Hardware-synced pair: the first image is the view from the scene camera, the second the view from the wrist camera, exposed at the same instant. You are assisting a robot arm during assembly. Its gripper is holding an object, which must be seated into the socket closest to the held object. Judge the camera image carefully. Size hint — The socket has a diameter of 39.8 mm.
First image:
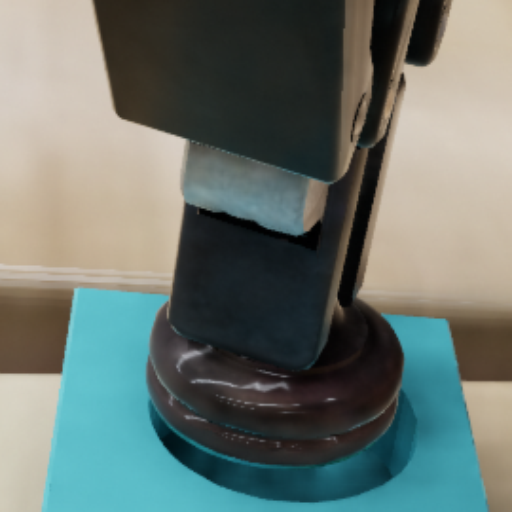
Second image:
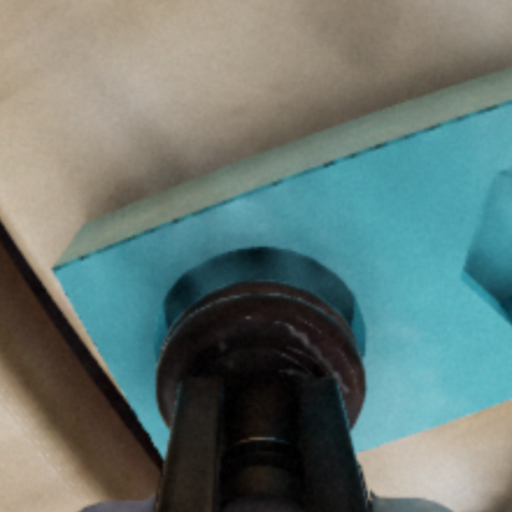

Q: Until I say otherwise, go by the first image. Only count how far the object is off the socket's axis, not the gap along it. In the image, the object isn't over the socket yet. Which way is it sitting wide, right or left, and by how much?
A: Left, 2 mm
